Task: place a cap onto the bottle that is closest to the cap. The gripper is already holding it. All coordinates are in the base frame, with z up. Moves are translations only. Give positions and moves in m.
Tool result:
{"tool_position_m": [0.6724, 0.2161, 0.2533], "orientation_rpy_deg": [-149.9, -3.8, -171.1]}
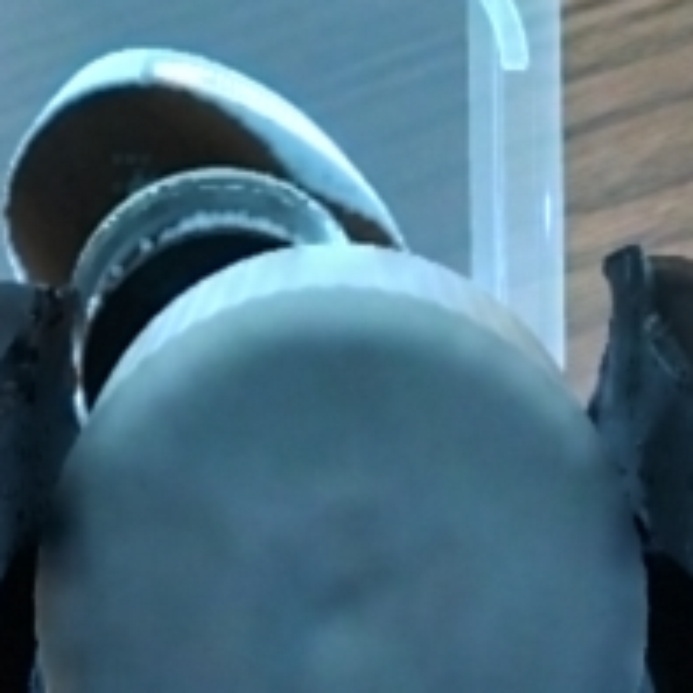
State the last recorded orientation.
[-149.9, -3.8, -171.1]
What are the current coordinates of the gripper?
[0.6724, 0.2161, 0.2533]
